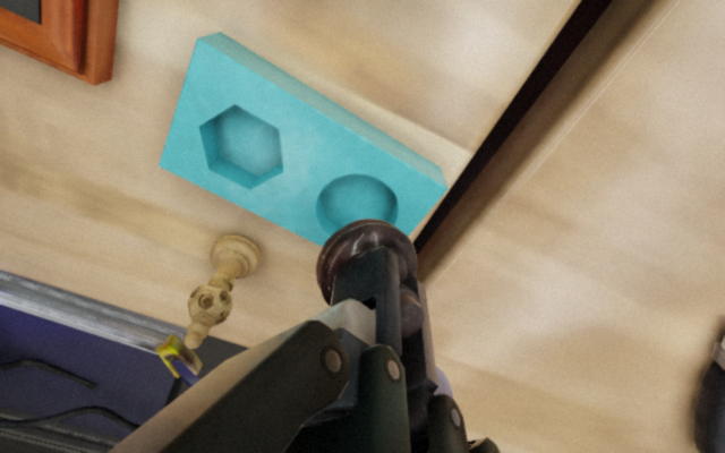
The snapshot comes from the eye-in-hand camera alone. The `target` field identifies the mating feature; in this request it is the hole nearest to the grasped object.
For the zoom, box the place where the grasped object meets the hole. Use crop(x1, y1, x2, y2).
crop(220, 140, 530, 450)
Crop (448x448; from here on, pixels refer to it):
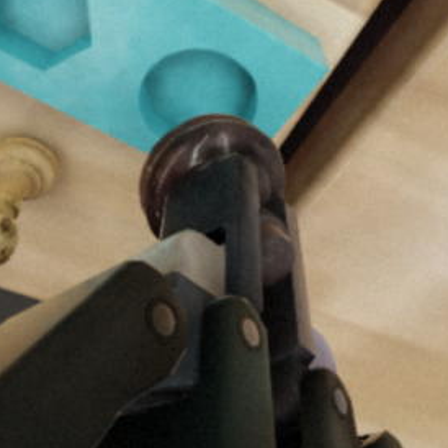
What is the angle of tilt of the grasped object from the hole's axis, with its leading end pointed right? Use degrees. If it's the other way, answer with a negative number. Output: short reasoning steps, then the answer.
Leading end at (206, 177)
30 mm back along its center line: (252, 239)
If it were straight, that would be at (200, 267)
The difference has a component of 49.3 px right
At about 4.74 px/mm, that's 49.3 / 4.74 = 10.4 mm
Its back end leans asin(10.4 / 30) = 20° that way, so its leading end points left
So: -20
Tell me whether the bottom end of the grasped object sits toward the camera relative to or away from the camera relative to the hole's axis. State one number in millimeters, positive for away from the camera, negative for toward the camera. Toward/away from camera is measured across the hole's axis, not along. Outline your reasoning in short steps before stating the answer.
Leading end at (206, 177), hole at (198, 102)
Gap along the axis ≈ 42.7 mm
Pushed straight in, it lands at (210, 94)
Its miss has a component of 9.6 px toward the camera
Scale that way ≈ 2.61 px/mm
Offset = 9.6 / 2.61 = 3.7 mm
So: -3.7
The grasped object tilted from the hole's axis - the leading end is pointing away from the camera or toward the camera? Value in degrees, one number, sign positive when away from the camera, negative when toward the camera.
14
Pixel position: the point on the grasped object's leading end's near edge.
(205, 111)
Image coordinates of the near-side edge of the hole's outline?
(202, 47)
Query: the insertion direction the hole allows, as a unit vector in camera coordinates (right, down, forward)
[0.04, -0.55, 0.83]
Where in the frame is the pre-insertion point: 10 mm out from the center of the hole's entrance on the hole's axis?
(196, 119)
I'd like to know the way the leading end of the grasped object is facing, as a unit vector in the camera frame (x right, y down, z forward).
[-0.33, -0.34, 0.88]
